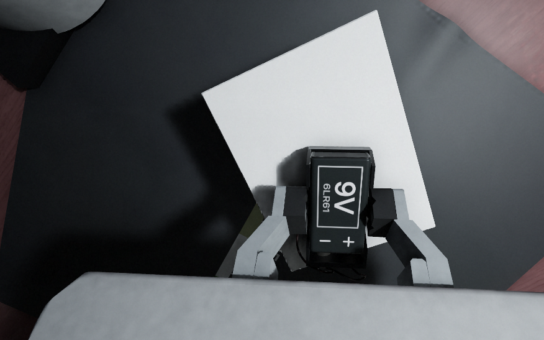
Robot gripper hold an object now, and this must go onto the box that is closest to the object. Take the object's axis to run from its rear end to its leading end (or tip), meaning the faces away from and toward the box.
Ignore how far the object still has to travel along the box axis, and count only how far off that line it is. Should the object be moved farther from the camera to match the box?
No
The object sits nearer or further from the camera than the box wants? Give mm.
Further, 18 mm.
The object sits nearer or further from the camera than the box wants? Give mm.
Further, 18 mm.
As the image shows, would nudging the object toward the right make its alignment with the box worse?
Yes
